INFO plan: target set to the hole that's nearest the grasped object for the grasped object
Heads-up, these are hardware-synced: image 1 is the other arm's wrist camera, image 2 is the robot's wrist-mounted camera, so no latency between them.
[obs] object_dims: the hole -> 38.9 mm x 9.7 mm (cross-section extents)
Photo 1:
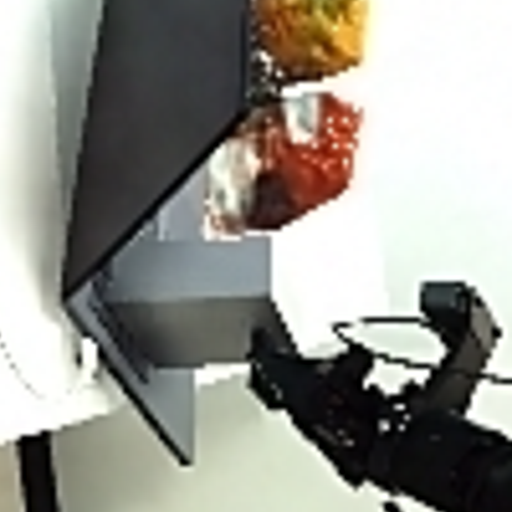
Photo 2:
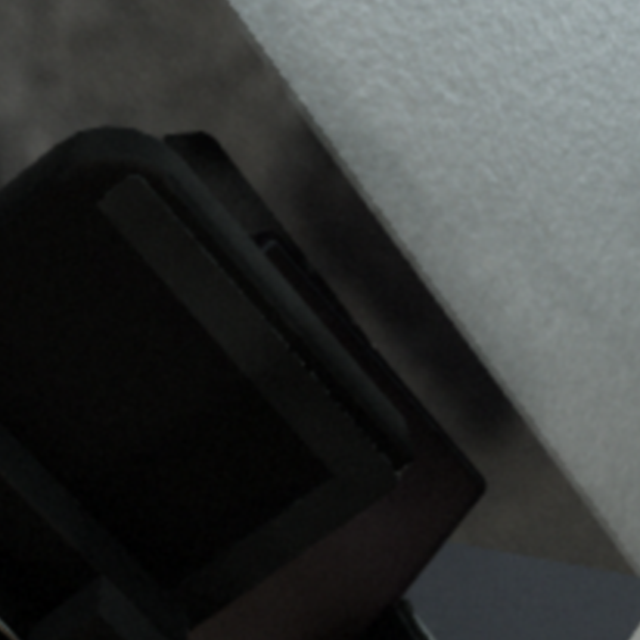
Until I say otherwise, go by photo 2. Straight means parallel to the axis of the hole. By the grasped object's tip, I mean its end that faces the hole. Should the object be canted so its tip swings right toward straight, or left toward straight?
Left
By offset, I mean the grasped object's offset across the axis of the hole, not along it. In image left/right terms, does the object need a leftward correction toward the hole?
Yes
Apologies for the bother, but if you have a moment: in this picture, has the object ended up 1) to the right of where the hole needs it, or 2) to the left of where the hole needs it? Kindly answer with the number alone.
1
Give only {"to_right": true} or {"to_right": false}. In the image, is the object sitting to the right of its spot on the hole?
{"to_right": true}
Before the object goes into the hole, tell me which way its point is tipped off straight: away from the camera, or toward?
Toward
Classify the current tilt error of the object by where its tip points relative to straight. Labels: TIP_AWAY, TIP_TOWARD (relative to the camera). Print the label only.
TIP_TOWARD
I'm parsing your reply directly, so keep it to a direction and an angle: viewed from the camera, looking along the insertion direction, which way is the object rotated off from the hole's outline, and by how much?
counterclockwise 6°
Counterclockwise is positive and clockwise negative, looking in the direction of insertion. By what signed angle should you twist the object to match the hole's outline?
-6°
